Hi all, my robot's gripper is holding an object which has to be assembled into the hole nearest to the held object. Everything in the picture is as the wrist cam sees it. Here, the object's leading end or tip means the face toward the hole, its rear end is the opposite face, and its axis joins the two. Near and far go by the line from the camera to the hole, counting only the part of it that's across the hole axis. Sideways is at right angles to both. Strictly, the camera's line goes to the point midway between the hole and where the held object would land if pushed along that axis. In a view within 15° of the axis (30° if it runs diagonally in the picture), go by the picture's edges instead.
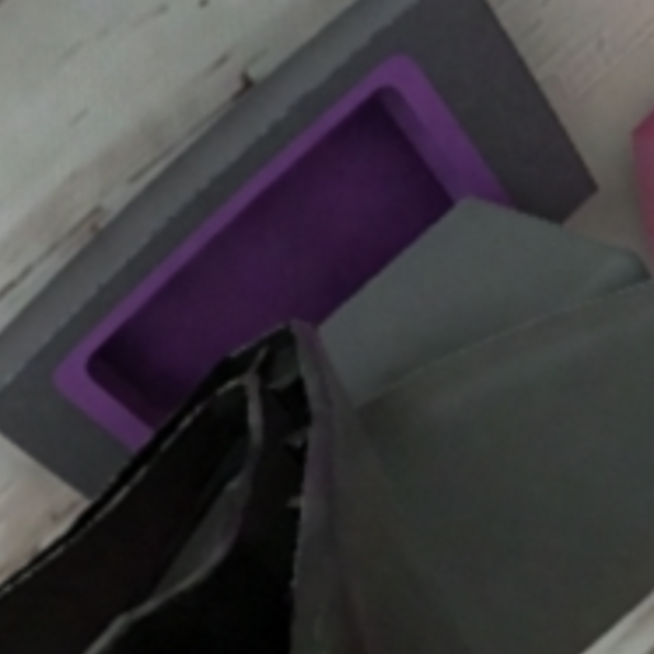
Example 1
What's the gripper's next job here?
Tilt the object's rear end 7° away from the viewer, pivoting on its leading end. Move the object 21.6 mm toward the viewer. Then push it straight in.
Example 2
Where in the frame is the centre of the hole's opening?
[299, 293]
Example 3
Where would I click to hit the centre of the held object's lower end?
[381, 380]
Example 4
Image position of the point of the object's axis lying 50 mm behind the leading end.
[504, 507]
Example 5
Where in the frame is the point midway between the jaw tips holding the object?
[397, 496]
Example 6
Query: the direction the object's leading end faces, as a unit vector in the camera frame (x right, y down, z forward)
[-0.31, -0.32, 0.90]
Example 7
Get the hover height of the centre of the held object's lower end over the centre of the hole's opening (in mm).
6.7 mm
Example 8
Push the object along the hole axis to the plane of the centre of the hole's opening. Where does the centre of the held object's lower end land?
[367, 365]
